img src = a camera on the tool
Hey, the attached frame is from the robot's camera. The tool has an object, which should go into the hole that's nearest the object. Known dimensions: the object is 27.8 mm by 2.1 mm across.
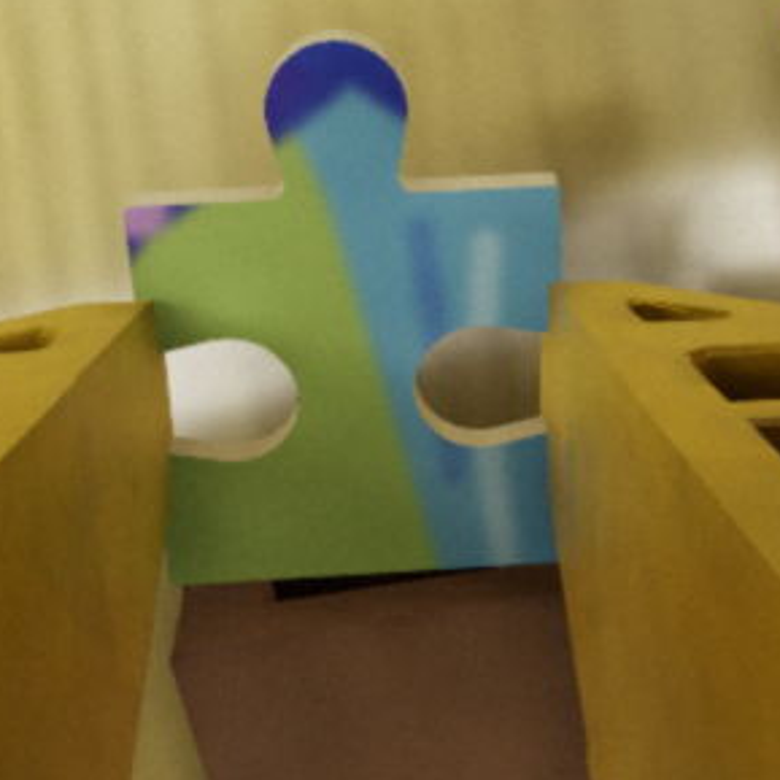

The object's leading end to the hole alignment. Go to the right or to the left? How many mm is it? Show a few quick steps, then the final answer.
Leading end at x=369, y=563, hole at x=458, y=556
Gap along the axis ≈ 5.0 mm
Pushed straight in, it lands at x=382, y=616
Its miss has a component of 87.6 px to the left
Scale that way ≈ 13.68 px/mm
Offset = 87.6 / 13.68 = 6.4 mm
=> right, 6.4 mm
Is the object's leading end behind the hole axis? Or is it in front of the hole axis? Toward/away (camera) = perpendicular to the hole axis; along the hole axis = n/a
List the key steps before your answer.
Leading end at x=369, y=563, hole at x=458, y=556
Gap along the axis ≈ 5.0 mm
Pushed straight in, it lands at x=382, y=616
Its miss has a component of 38.7 px toward the viewer
Scale that way ≈ 9.8 px/mm
Offset = 38.7 / 9.8 = 3.9 mm
=> in front
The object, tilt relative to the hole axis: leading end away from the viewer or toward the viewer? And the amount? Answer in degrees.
toward, 3°
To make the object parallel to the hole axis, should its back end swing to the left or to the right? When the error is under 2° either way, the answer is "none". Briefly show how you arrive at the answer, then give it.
Leading end at x=369, y=563
30 mm back along its center line: x=342, y=178
If it were straight, that would be at x=284, y=199
The difference has a component of 60.7 px to the right
At about 15.88 px/mm, that's 60.7 / 15.88 = 3.8 mm
Its back end leans asin(3.8 / 30) = 7° that way, so its leading end points to the left
=> left
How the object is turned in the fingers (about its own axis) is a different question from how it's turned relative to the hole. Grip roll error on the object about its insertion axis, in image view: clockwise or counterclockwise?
clockwise
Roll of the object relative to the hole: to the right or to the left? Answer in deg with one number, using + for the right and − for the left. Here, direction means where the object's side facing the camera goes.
0
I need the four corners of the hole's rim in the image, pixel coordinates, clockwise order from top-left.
x=267, y=568, x=648, y=509, x=655, y=543, x=263, y=604
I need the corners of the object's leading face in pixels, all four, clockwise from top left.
x=174, y=566, x=563, y=542, x=566, y=561, x=170, y=585
